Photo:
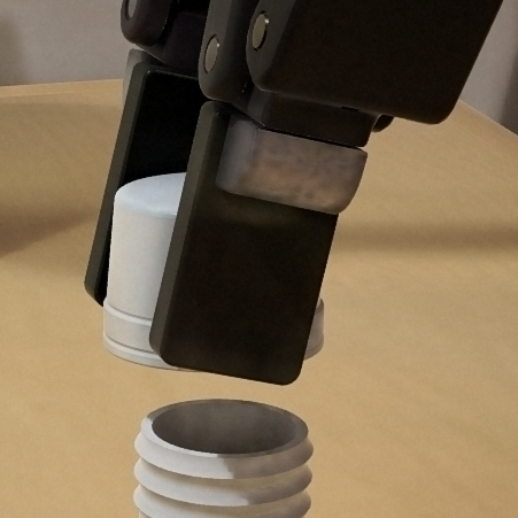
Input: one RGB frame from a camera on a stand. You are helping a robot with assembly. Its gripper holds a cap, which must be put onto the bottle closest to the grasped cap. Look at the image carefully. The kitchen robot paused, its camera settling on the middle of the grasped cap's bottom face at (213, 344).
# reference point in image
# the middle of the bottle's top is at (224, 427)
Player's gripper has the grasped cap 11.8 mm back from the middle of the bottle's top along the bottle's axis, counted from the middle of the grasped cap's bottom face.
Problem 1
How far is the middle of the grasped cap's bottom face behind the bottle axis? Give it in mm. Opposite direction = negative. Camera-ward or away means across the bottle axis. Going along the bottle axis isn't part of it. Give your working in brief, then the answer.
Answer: Leading end at (213, 344), bottle at (224, 427)
Gap along the axis ≈ 11.8 mm
Pushed straight on, it lands at (211, 419)
Its miss has a component of 8.3 px away from the viewer
Scale that way ≈ 2.34 px/mm
Offset = 8.3 / 2.34 = 3.5 mm
Answer: 3.5

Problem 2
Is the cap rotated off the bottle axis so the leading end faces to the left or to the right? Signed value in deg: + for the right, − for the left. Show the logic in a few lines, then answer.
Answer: Leading end at (213, 344)
10 mm back along its center line: (213, 279)
If it were straight, that would be at (215, 280)
The difference has a component of 1.6 px to the left
At about 6.77 px/mm, that's 1.6 / 6.77 = 0.2 mm
Its upper end leans asin(0.2 / 10) = 1° that way, so its leading end points to the right
Answer: 1

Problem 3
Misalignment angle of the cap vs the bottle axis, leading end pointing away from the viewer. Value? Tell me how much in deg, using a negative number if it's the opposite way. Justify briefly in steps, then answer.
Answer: If it were straight, the cap would be seen about 71° from end-on
It's seen about 75° from end-on
Its upper end leans 75 - 71 = 4° away from the viewer, so its leading end points toward the viewer
Answer: -4
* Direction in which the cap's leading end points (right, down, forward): [0.00, 0.96, 0.28]
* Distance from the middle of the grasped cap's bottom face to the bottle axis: 4.1 mm
